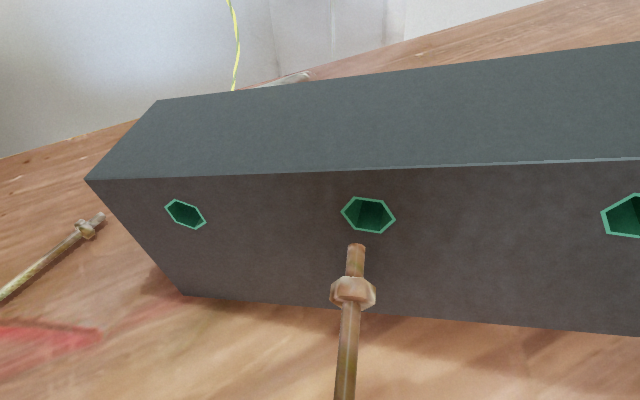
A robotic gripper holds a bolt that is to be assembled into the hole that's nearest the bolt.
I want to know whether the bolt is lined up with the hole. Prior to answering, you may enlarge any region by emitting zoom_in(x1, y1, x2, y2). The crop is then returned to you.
zoom_in(200, 100, 500, 400)
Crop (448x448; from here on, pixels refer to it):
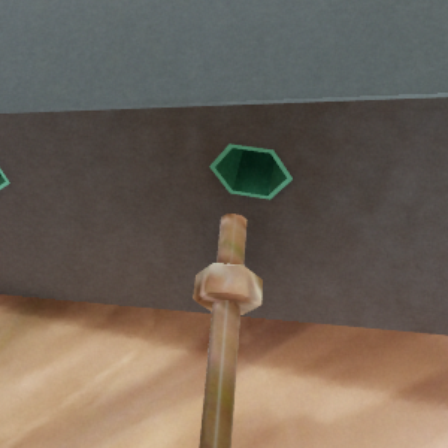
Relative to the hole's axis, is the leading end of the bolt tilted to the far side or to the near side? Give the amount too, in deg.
near side, 9°
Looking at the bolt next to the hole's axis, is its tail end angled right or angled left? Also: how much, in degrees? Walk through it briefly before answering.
Leading end at x=233, y=220
30 mm back along its center line: x=218, y=406
If it were straight, that would be at x=191, y=390
The difference has a component of 30.0 px right
At about 7.19 px/mm, that's 30.0 / 7.19 = 4.2 mm
Its tail end leans asin(4.2 / 30) = 8° that way, so its leading end points left
Answer: right, 8°
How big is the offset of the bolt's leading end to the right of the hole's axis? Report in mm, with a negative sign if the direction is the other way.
-0.9
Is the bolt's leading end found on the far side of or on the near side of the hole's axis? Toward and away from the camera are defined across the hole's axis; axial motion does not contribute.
near side
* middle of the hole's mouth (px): x=250, y=172
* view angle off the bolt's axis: 62°
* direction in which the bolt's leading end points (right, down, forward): [0.12, -0.83, 0.55]
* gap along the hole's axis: 15.5 mm
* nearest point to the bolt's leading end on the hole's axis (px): x=235, y=237
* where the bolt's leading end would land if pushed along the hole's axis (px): x=249, y=155
